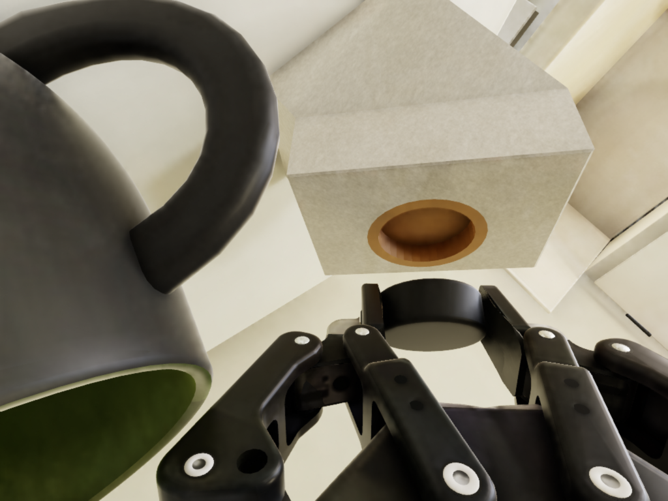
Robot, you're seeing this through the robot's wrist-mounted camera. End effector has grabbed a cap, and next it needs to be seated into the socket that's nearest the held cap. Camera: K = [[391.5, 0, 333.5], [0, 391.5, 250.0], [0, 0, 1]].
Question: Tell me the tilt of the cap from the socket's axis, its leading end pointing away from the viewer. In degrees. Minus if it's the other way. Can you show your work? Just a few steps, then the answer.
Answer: Leading end at (426, 298)
10 mm back along its center line: (428, 321)
If it were straight, that would be at (428, 320)
The difference has a component of 0.6 px away from the viewer
At about 0.97 px/mm, that's 0.6 / 0.97 = 0.6 mm
Its tail end leans asin(0.6 / 10) = 3° that way, so its leading end points toward the viewer
Final answer: -3
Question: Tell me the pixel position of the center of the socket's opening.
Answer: (425, 237)
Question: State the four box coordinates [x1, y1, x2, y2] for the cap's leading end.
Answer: [376, 276, 480, 315]
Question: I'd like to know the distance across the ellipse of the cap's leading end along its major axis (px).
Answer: 105 px
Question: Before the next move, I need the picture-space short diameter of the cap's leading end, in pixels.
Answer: 39 px
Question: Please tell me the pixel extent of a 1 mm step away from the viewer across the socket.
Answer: 1.2
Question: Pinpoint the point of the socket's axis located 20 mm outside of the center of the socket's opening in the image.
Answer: (429, 274)
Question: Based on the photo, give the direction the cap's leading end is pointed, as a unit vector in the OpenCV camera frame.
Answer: [0.04, -0.87, 0.49]
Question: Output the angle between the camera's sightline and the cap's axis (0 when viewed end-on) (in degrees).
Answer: 68°
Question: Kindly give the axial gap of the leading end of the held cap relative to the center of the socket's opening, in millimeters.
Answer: 31.4 mm
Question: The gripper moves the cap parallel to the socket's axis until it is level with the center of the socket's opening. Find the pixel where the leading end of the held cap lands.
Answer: (421, 237)
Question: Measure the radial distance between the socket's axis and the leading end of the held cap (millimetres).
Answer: 1.9 mm
